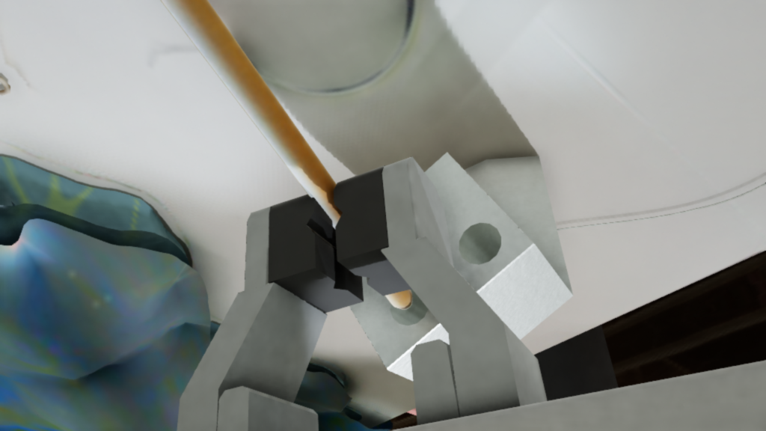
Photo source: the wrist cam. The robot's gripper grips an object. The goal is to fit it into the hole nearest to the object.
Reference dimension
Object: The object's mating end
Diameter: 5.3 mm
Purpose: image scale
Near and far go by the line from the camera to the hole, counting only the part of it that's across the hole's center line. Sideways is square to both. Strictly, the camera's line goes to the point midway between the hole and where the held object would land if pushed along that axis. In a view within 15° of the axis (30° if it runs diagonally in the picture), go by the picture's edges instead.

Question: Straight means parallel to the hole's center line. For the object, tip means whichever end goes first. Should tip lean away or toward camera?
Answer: away
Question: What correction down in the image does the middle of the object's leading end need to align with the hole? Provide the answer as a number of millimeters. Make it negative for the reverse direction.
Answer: -0.4
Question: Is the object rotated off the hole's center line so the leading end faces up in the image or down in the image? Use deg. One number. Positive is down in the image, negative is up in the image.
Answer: +13.7
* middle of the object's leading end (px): (405, 303)
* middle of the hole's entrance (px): (409, 303)
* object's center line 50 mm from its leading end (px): (286, 140)
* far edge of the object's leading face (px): (399, 299)
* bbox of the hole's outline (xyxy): [390, 282, 429, 325]
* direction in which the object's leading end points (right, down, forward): [0.42, 0.64, 0.64]
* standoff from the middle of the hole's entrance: 1.9 mm
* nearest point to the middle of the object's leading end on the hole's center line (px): (405, 301)
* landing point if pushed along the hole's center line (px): (409, 306)
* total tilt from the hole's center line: 16.1 degrees
